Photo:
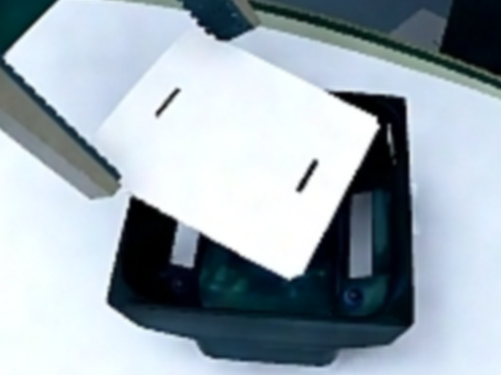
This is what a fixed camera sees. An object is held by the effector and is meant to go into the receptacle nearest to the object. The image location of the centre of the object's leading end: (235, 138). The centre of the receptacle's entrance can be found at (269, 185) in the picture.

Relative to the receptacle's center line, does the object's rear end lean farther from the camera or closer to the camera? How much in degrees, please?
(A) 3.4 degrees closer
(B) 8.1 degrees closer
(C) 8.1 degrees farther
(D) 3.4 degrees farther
B

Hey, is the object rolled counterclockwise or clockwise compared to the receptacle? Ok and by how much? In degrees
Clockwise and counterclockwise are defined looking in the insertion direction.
21.6 degrees clockwise

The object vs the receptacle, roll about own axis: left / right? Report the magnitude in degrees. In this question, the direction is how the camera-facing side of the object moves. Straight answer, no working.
21.6 degrees left

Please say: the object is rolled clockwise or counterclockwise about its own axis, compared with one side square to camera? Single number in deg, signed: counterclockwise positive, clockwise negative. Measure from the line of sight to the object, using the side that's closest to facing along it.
-22.6

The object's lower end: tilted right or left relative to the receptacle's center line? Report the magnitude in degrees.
10.5 degrees left

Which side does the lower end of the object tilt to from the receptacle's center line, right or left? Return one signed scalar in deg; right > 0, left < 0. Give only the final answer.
-10.5

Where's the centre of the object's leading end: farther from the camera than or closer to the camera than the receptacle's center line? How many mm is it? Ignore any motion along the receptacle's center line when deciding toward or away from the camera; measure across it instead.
13.5 mm farther

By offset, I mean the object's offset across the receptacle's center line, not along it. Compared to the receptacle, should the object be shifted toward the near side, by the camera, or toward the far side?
Toward the near side, 13.5 mm.
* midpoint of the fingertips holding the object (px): (190, 116)
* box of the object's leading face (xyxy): [91, 35, 364, 274]
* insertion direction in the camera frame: [-0.03, 0.40, 0.92]
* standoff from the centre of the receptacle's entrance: 9.7 mm
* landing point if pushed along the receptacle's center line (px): (238, 156)
